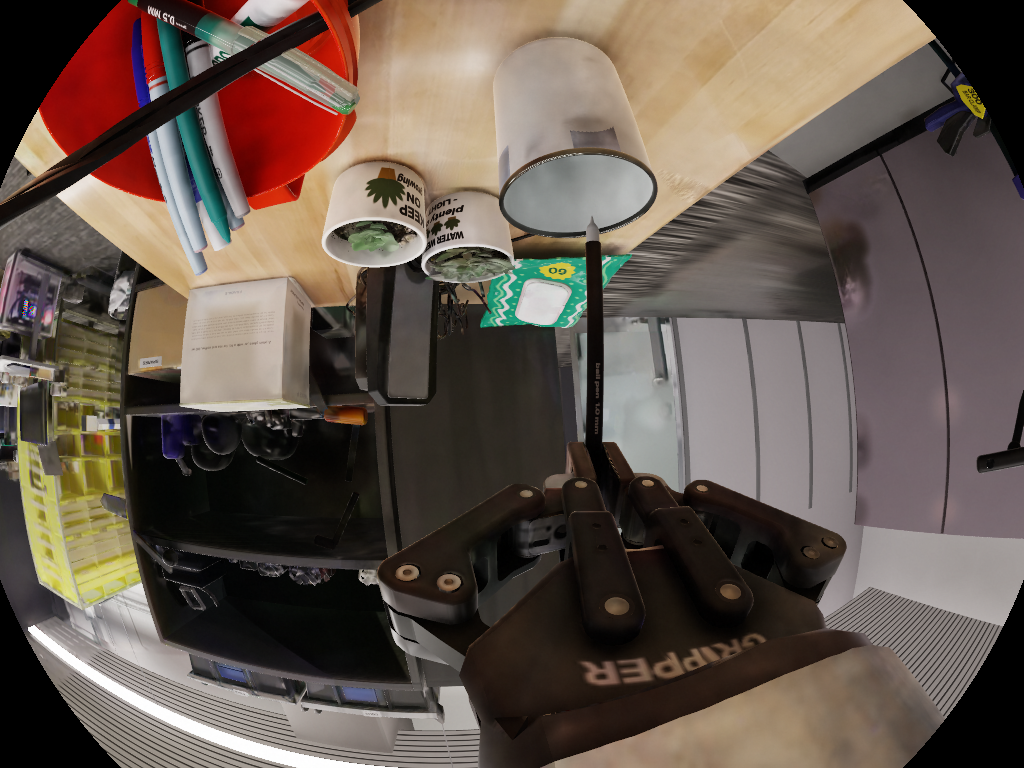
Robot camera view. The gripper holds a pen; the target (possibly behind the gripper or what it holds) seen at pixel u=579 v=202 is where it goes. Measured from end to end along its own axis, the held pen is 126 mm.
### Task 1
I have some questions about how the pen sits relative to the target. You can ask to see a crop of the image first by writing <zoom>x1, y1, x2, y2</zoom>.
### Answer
<zoom>390, 0, 720, 330</zoom>
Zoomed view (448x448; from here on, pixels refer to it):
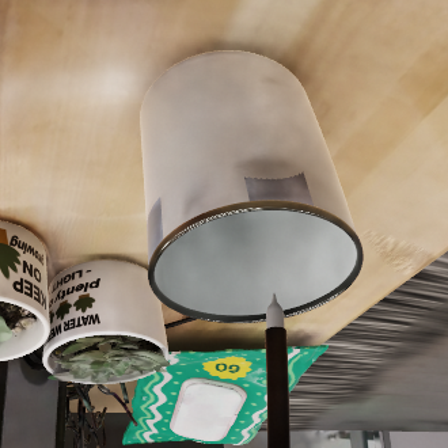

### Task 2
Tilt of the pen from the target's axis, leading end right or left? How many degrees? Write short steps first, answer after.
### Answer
Leading end at (274, 293)
50 mm back along its center line: (278, 429)
If it were straight, that would be at (295, 427)
The difference has a component of 16.6 px left
At about 3.07 px/mm, that's 16.6 / 3.07 = 5.4 mm
Its back end leans asin(5.4 / 50) = 6° that way, so its leading end points right
Answer: Right, 6°

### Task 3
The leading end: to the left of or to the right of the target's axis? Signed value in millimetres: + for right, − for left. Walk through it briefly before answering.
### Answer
Leading end at (274, 293), target at (257, 275)
Gap along the axis ≈ 3.6 mm
Pushed straight in, it lands at (272, 284)
Its miss has a component of 12.9 px right
Scale that way ≈ 2.87 px/mm
Offset = 12.9 / 2.87 = 4.5 mm
Answer: 4.5

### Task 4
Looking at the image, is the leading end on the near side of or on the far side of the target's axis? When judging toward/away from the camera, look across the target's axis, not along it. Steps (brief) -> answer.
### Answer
Leading end at (274, 293), target at (257, 275)
Gap along the axis ≈ 3.6 mm
Pushed straight in, it lands at (272, 284)
Its miss has a component of 11.7 px to the far side
Scale that way ≈ 1.48 px/mm
Offset = 11.7 / 1.48 = 7.9 mm
Answer: Far side
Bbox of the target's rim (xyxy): [154, 210, 357, 322]
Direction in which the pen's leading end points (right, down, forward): [0.02, -1.00, 0.05]
